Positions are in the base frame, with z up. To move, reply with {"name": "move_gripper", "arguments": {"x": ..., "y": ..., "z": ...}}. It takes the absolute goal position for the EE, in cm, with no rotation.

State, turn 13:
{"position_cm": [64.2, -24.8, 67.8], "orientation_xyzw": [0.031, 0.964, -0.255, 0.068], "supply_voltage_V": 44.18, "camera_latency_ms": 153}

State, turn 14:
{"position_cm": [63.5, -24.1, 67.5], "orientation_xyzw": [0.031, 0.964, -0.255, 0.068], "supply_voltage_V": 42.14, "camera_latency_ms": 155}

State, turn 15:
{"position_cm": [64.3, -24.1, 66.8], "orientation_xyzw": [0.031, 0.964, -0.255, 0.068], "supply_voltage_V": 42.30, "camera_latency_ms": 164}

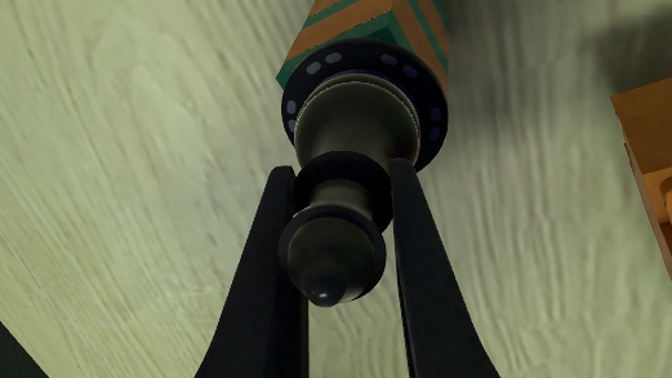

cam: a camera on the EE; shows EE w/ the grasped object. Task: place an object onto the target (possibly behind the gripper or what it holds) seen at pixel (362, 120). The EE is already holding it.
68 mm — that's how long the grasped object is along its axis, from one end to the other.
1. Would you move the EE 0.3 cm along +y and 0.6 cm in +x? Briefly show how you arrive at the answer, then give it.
Now at [64.3, -24.1, 66.8]
Move by [0.6, 0.3, 0.0]
x: 64.3 + 0.6 = 64.9
y: -24.1 + 0.3 = -23.8
z: 66.8 + 0.0 = 66.8
So: {"name": "move_gripper", "arguments": {"x": 64.9, "y": -23.8, "z": 66.8}}

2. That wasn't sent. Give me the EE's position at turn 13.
[64.2, -24.8, 67.8]

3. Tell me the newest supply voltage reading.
42.30 V
